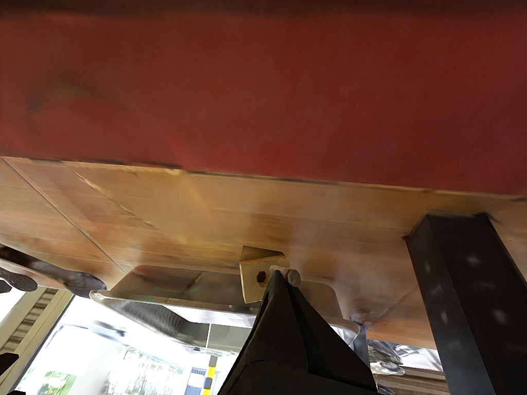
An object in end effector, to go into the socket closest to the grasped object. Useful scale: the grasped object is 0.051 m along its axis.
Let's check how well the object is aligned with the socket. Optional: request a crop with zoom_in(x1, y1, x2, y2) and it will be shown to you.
zoom_in(230, 210, 330, 310)
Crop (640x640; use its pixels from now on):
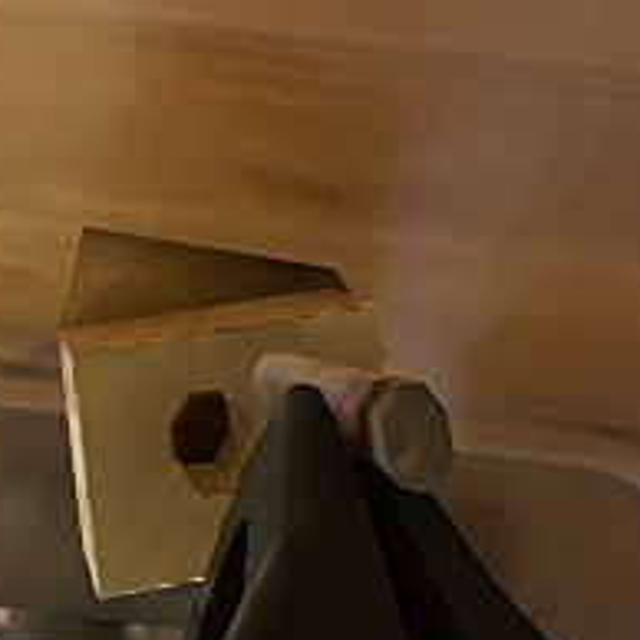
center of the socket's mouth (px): (213, 443)

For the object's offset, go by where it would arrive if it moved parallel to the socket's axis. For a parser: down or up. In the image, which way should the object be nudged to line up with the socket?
down

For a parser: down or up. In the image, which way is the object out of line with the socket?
up
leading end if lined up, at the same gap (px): (262, 501)
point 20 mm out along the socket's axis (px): (237, 471)
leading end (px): (275, 391)

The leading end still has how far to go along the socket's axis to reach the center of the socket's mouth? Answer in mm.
Hard to tell from nearly end-on: about 24 to 47 mm. A look from the side would settle it.
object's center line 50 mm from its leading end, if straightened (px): (388, 477)
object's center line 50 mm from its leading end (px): (420, 436)

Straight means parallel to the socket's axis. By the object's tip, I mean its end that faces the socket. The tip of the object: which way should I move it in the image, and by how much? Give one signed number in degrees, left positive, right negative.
-3.5°
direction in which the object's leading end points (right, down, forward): [-0.22, 0.22, 0.95]
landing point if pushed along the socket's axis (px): (224, 352)

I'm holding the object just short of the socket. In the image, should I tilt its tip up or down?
Up

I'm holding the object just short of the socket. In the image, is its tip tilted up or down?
Down
